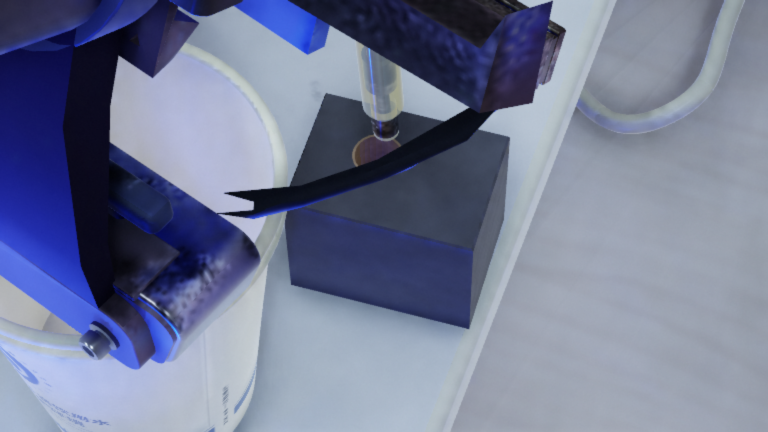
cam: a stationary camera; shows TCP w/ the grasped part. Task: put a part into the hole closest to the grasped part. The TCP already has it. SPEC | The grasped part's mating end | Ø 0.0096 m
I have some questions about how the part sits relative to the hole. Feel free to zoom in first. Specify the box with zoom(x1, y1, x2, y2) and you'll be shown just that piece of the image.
zoom(300, 50, 480, 230)
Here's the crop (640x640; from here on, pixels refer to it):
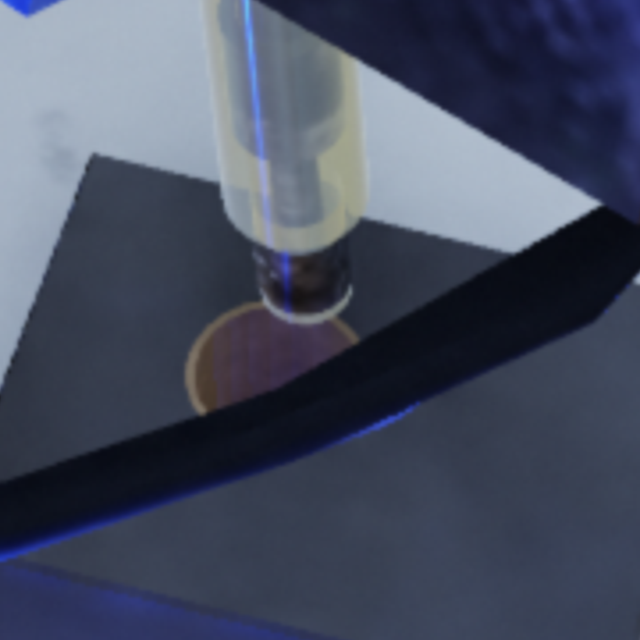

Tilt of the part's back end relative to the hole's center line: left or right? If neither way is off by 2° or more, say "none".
Left

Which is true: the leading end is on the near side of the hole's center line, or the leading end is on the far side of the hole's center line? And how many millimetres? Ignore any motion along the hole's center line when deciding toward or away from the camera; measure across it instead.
Far side, 5.6 mm

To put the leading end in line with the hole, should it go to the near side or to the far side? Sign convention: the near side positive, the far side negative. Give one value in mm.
5.6
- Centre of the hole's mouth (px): [277, 374]
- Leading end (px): [306, 287]
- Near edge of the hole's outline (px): [279, 445]
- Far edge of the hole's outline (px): [276, 305]
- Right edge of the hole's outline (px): [361, 372]
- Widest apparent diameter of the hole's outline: 168 px
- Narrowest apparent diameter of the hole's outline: 137 px
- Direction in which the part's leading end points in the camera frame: [0.06, 0.53, 0.84]
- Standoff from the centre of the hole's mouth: 2.0 mm
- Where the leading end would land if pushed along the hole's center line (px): [307, 304]
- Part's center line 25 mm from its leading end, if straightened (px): [302, 63]
